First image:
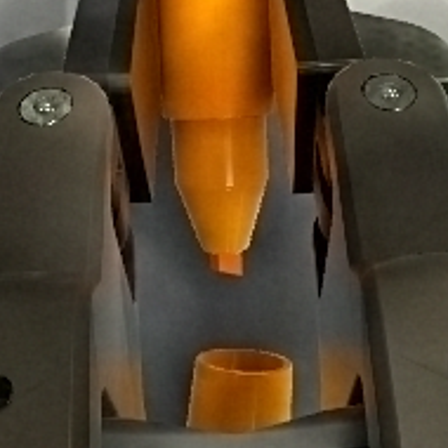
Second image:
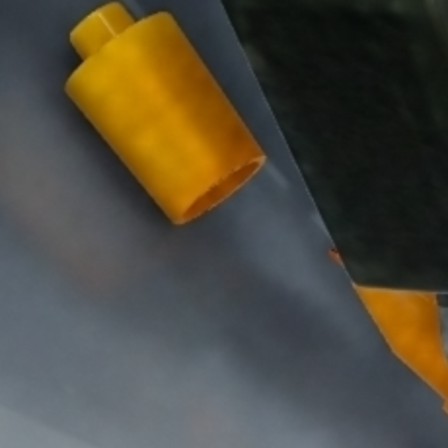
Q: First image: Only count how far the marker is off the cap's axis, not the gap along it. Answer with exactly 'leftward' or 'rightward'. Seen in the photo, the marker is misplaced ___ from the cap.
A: leftward
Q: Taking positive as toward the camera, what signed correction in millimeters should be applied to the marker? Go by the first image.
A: -8 mm
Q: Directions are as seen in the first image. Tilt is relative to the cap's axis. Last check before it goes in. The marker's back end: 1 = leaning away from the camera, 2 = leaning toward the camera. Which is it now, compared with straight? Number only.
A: 2
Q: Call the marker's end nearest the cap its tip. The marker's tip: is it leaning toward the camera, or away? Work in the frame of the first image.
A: away
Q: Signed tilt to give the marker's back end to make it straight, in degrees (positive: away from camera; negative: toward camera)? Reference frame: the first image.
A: +10°
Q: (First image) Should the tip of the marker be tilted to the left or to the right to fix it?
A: The tip should be tilted to the left.
